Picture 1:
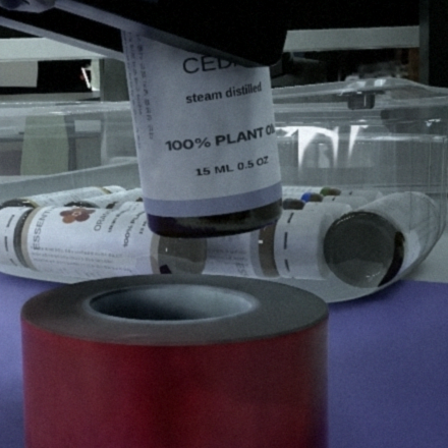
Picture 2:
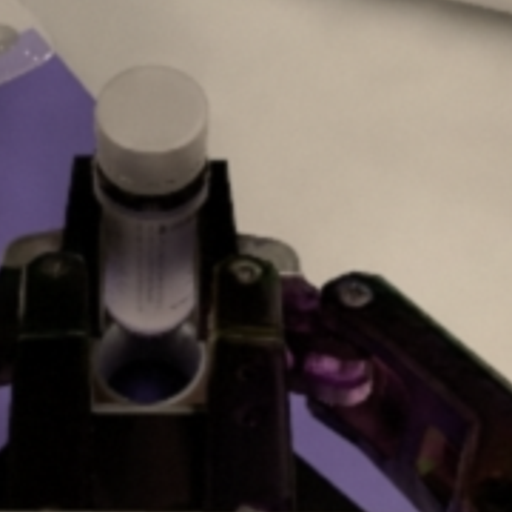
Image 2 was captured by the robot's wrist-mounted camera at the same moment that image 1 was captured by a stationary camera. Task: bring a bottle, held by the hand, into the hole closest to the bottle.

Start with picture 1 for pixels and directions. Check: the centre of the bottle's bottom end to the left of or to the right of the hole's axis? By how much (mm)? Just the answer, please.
8.0 mm right

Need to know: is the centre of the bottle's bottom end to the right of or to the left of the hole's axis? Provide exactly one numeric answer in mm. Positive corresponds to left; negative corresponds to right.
-8.0

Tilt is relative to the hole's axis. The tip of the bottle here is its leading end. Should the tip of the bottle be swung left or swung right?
It should be swung left.

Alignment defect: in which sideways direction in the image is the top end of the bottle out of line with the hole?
Left

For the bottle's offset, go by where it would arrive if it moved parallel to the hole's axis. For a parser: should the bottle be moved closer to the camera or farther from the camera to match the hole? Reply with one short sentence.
It should be moved closer to the camera.

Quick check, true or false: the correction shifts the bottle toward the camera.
True

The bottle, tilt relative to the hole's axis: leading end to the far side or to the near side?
Far side

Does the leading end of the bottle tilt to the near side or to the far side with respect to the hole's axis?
Far side

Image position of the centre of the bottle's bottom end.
(215, 224)

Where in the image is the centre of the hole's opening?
(169, 302)

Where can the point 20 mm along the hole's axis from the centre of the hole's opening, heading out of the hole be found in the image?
(166, 185)

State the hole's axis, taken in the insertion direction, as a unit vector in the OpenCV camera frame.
[0.04, 1.00, 0.08]

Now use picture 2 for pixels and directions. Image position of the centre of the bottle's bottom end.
(149, 298)

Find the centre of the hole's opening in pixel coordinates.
(149, 356)

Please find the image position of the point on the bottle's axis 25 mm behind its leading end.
(150, 248)

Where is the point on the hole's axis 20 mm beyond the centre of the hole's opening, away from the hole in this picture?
(148, 313)

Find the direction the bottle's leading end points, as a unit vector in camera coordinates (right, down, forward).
[0.03, 0.52, 0.85]

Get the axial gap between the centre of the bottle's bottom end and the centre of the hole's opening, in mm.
12.6

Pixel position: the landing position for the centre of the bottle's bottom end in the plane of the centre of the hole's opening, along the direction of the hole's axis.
(150, 325)

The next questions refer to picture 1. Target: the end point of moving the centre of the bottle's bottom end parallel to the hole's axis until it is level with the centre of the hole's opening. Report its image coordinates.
(216, 296)
